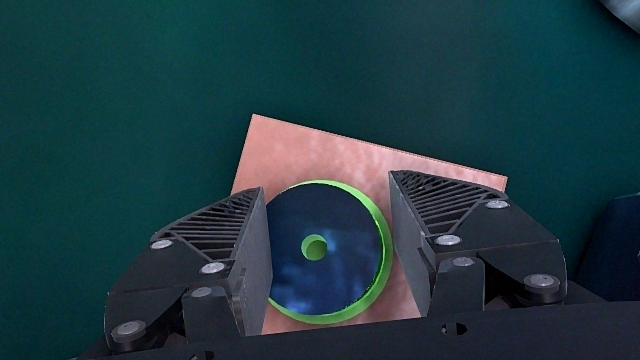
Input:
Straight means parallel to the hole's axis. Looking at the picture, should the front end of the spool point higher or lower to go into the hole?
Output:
higher
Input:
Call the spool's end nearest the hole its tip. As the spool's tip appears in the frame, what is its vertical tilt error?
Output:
Tip tilted down
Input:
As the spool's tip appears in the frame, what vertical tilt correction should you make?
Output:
Tip tilted up
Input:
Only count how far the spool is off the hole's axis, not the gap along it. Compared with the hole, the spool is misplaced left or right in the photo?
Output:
Left
